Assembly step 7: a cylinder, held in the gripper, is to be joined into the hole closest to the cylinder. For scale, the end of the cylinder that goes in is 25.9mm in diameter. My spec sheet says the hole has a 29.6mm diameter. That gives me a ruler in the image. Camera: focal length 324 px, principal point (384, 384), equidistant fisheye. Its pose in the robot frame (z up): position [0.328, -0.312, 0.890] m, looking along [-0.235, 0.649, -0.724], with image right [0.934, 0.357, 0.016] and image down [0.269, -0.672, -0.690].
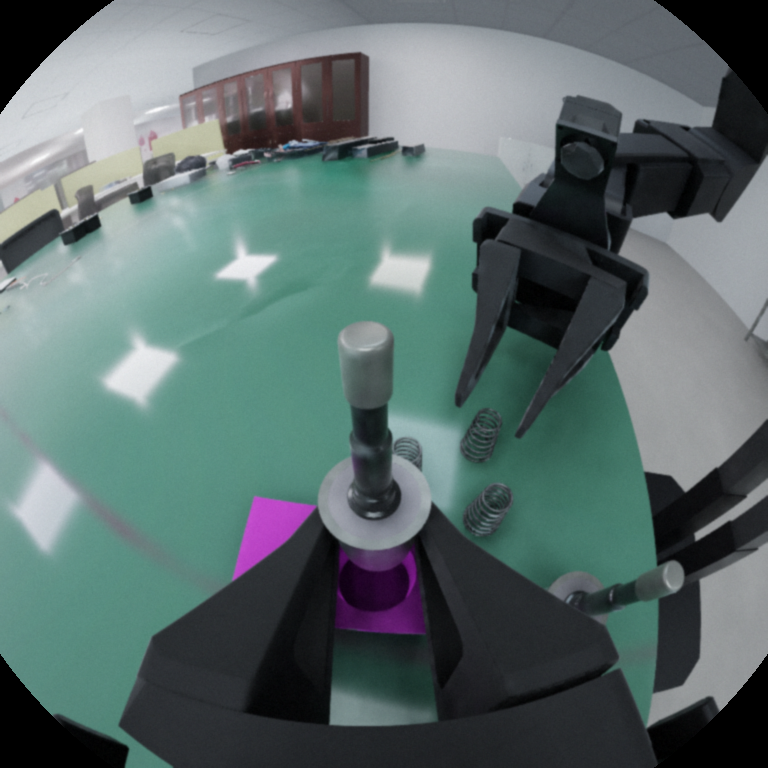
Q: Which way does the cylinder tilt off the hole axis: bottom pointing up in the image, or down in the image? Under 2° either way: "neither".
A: Down
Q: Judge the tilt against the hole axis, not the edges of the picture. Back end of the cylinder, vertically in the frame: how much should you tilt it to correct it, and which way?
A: 5°, down
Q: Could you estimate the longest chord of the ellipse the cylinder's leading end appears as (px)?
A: 69 px
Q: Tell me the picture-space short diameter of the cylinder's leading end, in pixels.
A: 62 px
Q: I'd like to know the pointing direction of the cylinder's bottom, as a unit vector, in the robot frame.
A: [0.05, -0.07, -1.00]
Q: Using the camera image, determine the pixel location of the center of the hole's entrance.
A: (373, 570)
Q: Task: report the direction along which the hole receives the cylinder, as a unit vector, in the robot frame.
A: [0.00, 0.00, -1.00]
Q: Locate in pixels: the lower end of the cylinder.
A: (377, 539)
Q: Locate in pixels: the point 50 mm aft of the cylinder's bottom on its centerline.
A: (372, 460)
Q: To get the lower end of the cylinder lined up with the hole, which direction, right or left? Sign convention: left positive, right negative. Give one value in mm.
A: 1.2
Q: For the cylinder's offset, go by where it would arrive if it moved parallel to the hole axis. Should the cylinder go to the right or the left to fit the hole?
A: It should go to the left.
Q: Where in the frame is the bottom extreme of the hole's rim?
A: (372, 611)
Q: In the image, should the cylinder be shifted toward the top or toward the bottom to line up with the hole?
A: Toward the bottom
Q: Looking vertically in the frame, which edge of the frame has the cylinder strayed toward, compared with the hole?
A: The top edge
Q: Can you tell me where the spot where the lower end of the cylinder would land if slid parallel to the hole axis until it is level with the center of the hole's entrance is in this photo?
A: (377, 540)
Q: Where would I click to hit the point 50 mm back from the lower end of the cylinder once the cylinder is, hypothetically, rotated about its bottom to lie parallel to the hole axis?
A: (376, 476)
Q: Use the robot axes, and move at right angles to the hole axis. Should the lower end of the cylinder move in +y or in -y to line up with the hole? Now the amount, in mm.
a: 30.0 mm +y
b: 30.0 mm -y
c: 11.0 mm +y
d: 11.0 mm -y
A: d
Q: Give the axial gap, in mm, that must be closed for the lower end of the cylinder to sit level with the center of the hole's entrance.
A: Unclear from nearly end-on: about 0 to 11 mm. A look from the side would settle it.
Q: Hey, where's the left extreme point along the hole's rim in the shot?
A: (330, 569)
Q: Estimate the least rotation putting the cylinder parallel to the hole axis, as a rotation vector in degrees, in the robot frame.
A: [4, 3, 0]
